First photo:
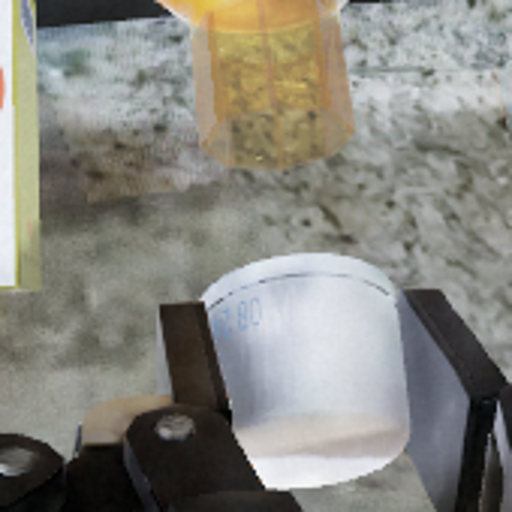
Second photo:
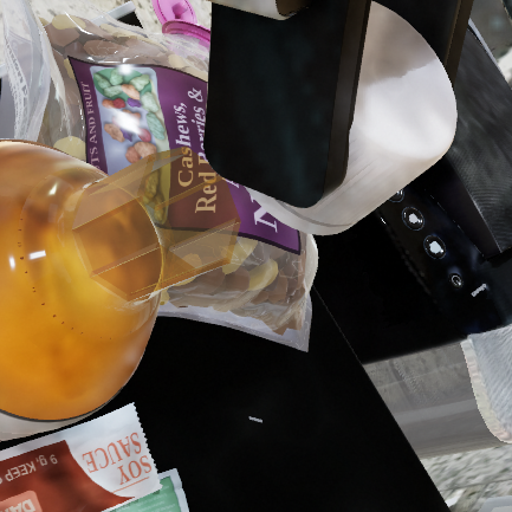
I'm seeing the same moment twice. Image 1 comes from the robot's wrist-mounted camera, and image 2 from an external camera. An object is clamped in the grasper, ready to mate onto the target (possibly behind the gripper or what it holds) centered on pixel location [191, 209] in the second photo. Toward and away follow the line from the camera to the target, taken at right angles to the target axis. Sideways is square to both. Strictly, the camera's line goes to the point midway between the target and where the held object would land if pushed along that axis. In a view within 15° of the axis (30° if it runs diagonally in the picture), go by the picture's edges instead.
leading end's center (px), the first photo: (296, 307)
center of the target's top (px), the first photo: (277, 140)
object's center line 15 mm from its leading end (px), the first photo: (305, 395)
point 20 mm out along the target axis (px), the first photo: (291, 255)
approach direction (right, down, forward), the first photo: [-0.05, -0.95, 0.32]
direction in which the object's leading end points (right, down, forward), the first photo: [0.00, -0.86, 0.52]
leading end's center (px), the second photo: (298, 154)
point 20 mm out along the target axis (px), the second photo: (265, 175)
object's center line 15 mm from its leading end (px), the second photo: (352, 106)
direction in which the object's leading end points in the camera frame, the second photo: [-0.54, 0.38, 0.75]
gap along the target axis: 28.8 mm
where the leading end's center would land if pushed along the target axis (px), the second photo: (188, 206)
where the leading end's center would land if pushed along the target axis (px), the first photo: (275, 138)
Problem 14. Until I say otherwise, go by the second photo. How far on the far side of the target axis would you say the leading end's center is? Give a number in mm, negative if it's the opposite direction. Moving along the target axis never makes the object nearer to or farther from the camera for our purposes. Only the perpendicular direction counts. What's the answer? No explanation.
-0.5
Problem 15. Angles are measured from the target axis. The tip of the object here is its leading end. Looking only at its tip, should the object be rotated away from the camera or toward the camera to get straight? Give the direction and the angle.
Toward the camera, 3°
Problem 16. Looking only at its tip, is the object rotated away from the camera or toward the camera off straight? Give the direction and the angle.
Away from the camera, 3°
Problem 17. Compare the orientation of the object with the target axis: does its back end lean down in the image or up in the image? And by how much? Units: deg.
12 deg up
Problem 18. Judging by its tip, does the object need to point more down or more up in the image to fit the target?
up
